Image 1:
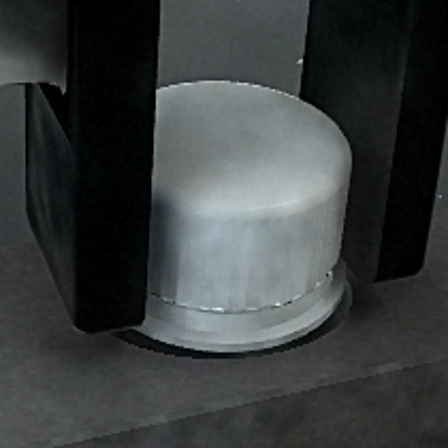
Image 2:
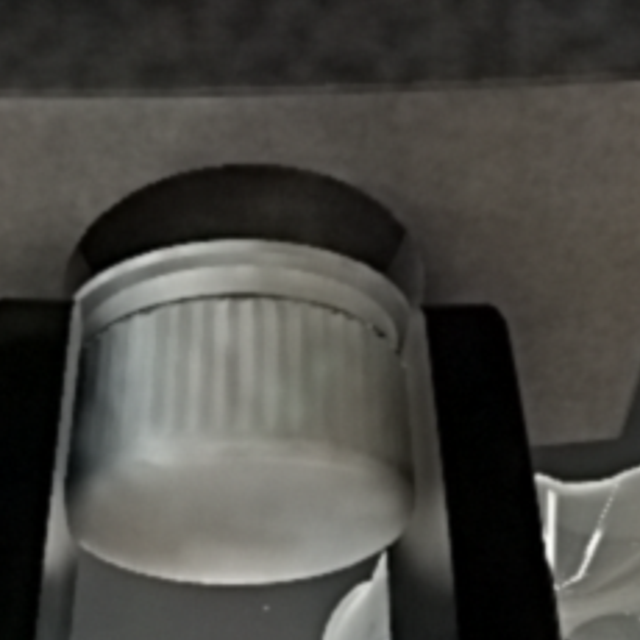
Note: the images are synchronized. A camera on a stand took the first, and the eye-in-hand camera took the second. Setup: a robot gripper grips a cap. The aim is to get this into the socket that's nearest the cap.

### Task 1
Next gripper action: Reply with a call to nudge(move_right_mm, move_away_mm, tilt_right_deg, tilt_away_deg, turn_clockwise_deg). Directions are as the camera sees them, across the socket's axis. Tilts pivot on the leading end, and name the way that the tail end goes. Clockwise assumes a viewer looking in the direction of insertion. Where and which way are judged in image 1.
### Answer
nudge(0.3, 0.7, -4, 12, 0)
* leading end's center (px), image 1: [216, 269]
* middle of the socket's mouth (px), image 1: [219, 291]
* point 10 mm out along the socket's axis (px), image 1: [219, 205]
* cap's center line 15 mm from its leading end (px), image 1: [227, 149]
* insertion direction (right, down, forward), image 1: [-0.01, 0.97, 0.25]
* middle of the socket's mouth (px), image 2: [243, 304]
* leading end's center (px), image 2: [237, 336]
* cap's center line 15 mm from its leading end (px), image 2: [235, 511]
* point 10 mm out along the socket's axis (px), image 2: [245, 398]
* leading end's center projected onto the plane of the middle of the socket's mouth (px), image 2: [236, 309]
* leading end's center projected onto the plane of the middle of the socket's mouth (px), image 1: [216, 294]
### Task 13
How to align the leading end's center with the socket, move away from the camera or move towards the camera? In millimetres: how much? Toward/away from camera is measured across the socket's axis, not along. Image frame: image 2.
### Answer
towards, 1 mm
